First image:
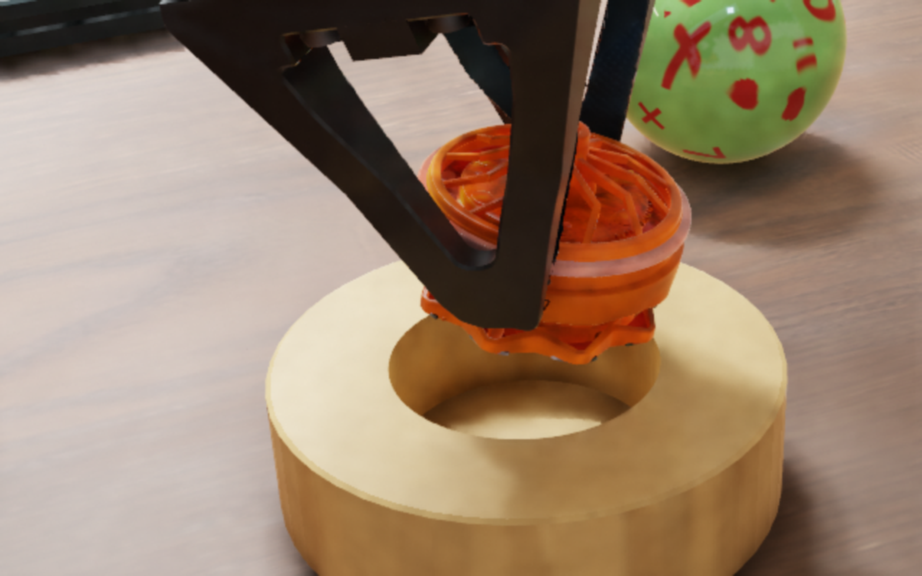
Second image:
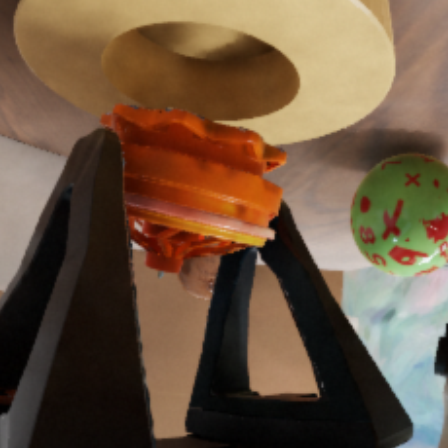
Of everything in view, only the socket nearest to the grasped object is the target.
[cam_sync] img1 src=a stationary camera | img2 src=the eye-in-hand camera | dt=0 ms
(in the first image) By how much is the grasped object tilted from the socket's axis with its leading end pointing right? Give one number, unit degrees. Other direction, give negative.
-10

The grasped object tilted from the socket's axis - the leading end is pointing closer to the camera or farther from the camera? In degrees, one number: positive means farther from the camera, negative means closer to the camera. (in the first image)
3

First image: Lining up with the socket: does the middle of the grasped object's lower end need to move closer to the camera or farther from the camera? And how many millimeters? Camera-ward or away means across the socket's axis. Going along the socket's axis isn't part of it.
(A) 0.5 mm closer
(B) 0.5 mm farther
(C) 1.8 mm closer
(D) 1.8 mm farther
C

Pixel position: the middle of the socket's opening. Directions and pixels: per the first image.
(523, 359)

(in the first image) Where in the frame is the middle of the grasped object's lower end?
(538, 290)

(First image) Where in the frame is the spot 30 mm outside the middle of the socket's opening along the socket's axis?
(517, 226)

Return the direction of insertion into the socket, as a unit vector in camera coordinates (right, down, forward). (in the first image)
[0.06, 0.86, 0.50]

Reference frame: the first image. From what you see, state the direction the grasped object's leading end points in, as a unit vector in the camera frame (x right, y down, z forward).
[-0.11, 0.83, 0.54]

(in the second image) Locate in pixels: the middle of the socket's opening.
(199, 80)

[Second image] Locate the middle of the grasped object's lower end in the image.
(193, 136)

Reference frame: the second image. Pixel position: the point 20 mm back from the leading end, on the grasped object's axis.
(175, 210)

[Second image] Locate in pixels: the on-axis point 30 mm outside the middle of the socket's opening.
(184, 189)

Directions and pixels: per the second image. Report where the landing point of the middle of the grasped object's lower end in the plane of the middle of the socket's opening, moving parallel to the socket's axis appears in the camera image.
(200, 87)

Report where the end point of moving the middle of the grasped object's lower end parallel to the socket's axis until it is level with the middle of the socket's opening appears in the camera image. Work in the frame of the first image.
(540, 354)

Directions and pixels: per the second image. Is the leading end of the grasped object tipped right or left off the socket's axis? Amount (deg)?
6° right

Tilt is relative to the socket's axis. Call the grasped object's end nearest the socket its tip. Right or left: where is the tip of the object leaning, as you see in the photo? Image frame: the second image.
right
